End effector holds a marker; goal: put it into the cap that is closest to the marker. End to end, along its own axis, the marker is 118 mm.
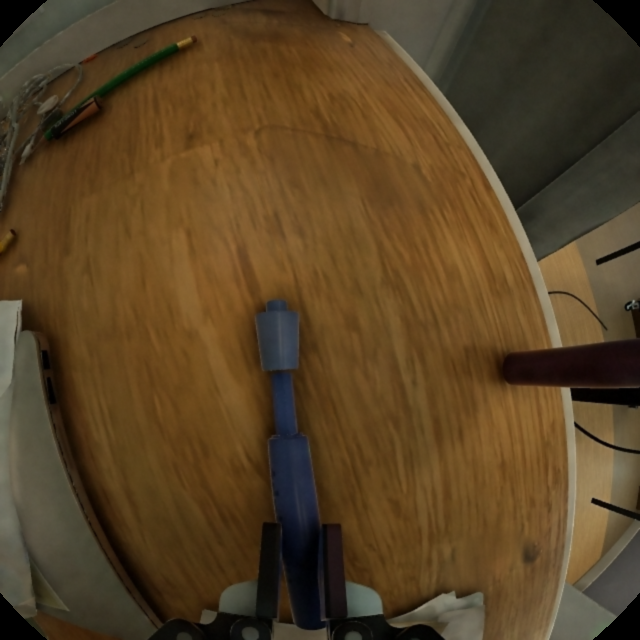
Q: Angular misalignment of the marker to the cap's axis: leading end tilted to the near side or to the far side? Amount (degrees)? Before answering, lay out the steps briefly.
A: Leading end at [281, 374]
50 mm back along its center line: [294, 492]
If it were straight, that would be at [291, 485]
The difference has a component of 9.4 px to the near side
At about 0.94 px/mm, that's 9.4 / 0.94 = 10.0 mm
Its tail end leans asin(10.0 / 50) = 12° that way, so its leading end points to the far side
=> 12° to the far side
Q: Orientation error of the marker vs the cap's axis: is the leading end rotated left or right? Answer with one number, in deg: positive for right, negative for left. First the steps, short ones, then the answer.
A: Leading end at [281, 374]
50 mm back along its center line: [294, 492]
If it were straight, that would be at [291, 485]
The difference has a component of 1.8 px right
At about 2.37 px/mm, that's 1.8 / 2.37 = 0.8 mm
Its tail end leans asin(0.8 / 50) = 1° that way, so its leading end points left
=> -1
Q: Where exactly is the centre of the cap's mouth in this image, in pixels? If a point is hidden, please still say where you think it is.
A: [280, 369]
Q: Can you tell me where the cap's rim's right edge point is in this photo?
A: [296, 368]
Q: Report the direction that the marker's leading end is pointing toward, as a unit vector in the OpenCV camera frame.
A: [-0.11, -0.94, 0.34]
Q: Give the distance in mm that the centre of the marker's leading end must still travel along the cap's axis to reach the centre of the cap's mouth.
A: 2.1 mm
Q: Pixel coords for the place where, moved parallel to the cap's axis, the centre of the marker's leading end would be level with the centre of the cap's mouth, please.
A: [281, 369]
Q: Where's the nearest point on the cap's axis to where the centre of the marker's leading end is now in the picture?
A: [280, 374]
